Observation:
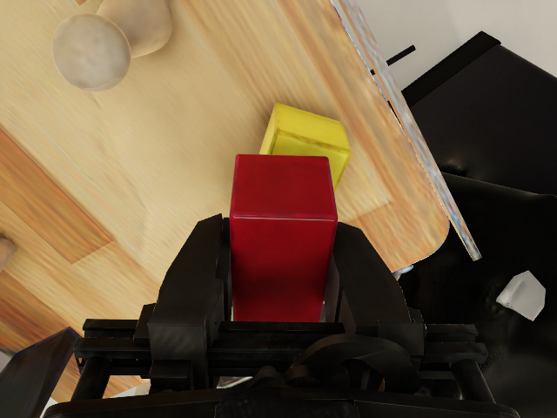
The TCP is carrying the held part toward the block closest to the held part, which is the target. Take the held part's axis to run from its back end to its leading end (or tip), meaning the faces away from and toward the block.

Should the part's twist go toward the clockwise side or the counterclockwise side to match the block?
clockwise

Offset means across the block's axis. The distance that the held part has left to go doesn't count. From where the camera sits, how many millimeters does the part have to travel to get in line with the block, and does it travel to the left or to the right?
4 mm, to the right

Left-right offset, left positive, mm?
4 mm

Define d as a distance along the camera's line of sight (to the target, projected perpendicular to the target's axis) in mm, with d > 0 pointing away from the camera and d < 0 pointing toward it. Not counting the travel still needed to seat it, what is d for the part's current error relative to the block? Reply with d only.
-3

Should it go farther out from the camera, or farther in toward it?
Farther out from the camera, 3 mm.

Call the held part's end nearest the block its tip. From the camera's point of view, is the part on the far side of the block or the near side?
The near side

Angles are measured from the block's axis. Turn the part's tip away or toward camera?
away
